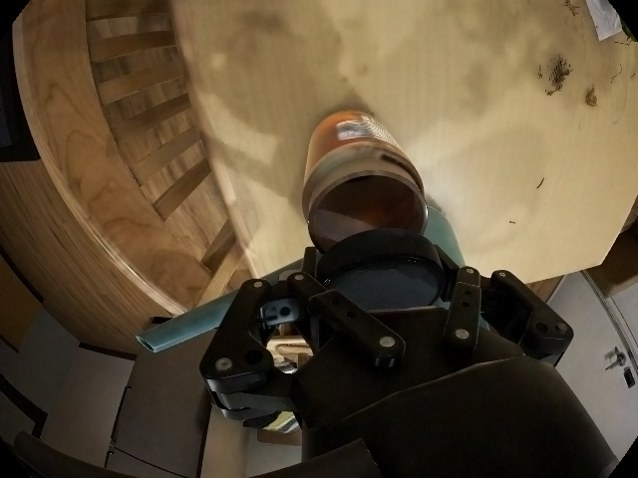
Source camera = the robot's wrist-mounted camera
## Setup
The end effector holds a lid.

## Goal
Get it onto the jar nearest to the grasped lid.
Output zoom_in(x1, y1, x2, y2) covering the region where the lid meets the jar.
zoom_in(230, 110, 520, 400)
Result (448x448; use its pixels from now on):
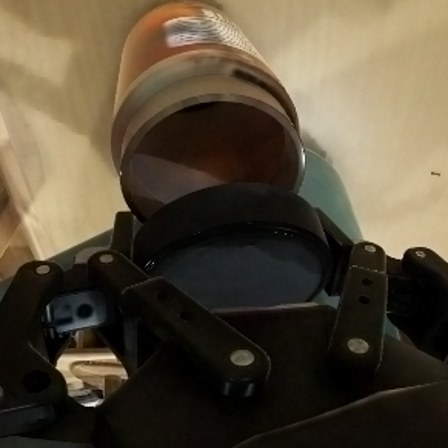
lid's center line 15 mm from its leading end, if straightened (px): (233, 284)
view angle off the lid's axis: 53.8°
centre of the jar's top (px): (215, 179)
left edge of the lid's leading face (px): (134, 270)
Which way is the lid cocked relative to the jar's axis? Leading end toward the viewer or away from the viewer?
toward
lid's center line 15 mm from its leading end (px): (233, 286)
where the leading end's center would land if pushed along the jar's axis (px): (224, 238)
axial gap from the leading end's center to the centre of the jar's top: 8.3 mm
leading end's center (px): (227, 253)
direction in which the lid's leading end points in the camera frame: [0.00, -0.70, 0.71]
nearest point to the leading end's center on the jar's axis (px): (218, 195)
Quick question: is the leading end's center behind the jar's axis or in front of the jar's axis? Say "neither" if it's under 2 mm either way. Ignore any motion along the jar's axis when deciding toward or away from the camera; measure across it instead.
behind
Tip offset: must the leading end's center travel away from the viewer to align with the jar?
no
